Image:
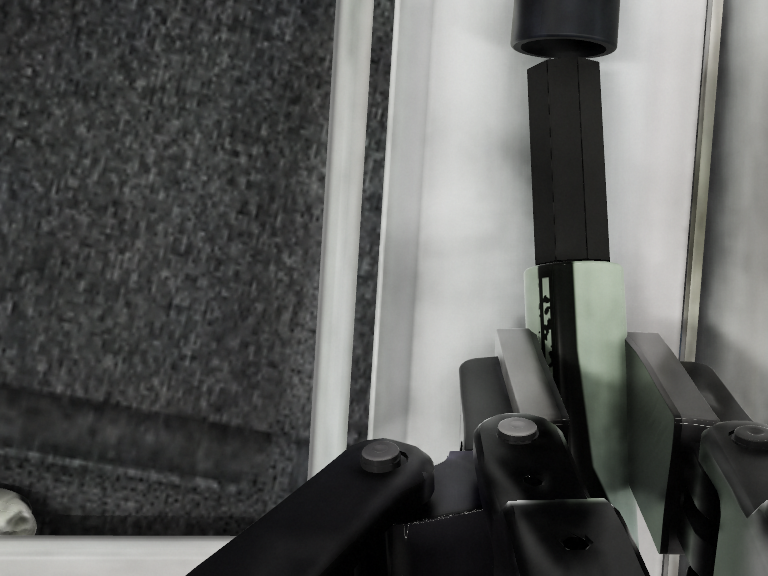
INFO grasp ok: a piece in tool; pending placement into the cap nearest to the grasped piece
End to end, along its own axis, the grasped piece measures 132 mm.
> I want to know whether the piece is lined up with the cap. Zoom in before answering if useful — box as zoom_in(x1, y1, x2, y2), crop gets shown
zoom_in(358, 0, 768, 410)
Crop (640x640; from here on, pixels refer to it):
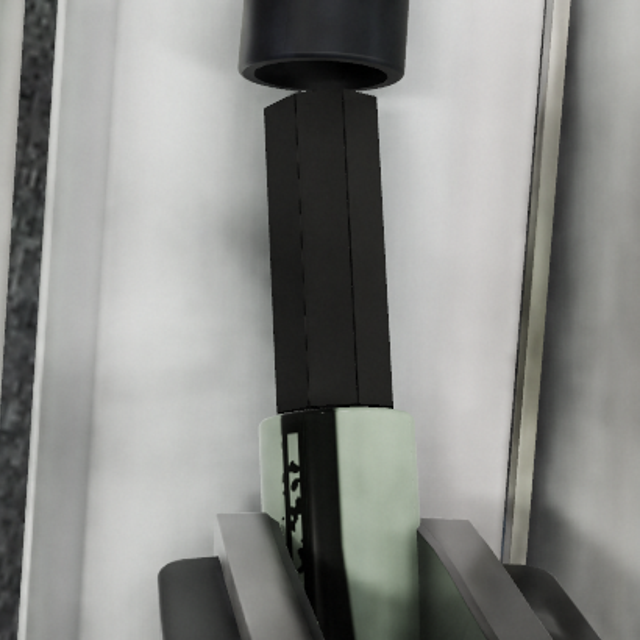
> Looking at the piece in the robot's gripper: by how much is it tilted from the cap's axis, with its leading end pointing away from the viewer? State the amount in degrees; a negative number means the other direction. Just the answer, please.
9
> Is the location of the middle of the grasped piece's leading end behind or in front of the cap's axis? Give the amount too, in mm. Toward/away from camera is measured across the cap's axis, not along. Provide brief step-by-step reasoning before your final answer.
Leading end at [320, 110], cap at [319, 76]
Gap along the axis ≈ 3.3 mm
Pushed straight in, it lands at [322, 82]
Its miss has a component of 6.4 px away from the viewer
Scale that way ≈ 1.92 px/mm
Offset = 6.4 / 1.92 = 3.3 mm
=> behind, 3.3 mm
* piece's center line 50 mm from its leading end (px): [340, 535]
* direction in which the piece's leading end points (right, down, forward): [-0.02, -0.99, 0.13]
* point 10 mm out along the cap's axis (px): [313, 163]
